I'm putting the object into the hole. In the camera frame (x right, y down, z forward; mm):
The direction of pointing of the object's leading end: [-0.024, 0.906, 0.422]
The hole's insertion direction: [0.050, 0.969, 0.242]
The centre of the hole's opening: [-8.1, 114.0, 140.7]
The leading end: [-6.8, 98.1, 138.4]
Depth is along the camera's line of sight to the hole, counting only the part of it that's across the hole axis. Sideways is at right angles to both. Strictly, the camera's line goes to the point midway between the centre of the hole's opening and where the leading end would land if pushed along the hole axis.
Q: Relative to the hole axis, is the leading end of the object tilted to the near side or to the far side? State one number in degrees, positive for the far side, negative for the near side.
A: 11

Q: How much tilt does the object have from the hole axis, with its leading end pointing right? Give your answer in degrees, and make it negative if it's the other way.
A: -3

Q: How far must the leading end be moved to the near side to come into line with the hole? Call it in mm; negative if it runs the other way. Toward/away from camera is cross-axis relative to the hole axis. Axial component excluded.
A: 1.4

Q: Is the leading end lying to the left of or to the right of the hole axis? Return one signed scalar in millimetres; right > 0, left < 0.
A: 2.3
